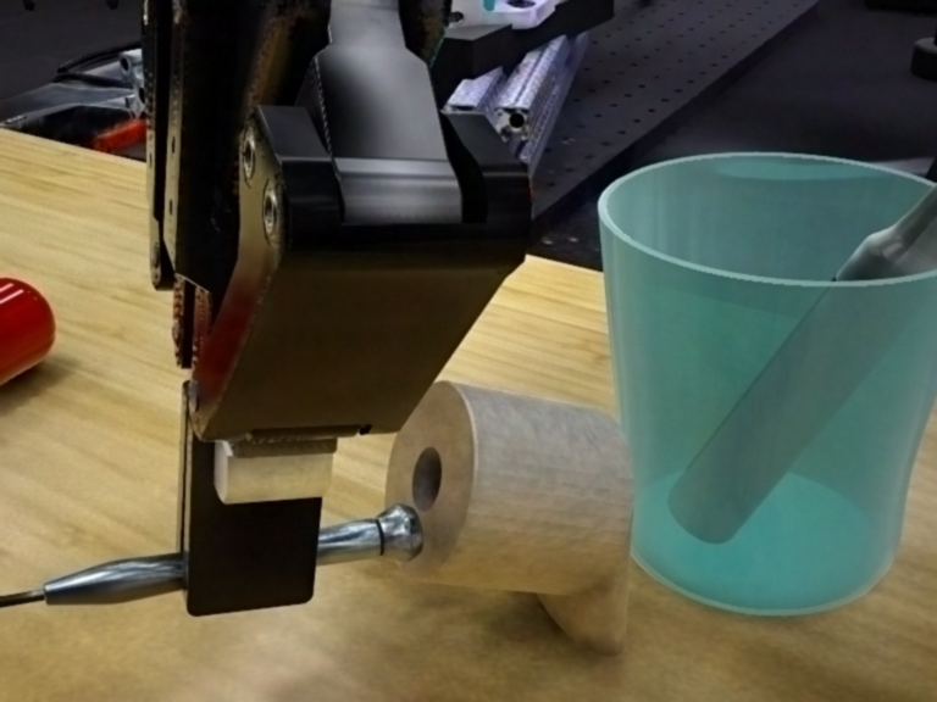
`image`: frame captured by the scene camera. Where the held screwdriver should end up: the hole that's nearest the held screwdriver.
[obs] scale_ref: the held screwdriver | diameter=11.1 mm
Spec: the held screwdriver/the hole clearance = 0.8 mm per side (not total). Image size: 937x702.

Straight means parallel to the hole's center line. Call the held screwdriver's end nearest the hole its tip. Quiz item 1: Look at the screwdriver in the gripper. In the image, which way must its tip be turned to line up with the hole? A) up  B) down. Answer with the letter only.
B
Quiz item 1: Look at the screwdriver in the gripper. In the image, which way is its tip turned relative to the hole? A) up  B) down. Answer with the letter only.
A
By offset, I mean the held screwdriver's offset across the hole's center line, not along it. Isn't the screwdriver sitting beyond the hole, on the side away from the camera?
No
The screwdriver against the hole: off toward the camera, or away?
toward the camera
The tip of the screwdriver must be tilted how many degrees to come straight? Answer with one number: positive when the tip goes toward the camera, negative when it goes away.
-9°
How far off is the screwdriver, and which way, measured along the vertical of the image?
9.8 mm toward the bottom
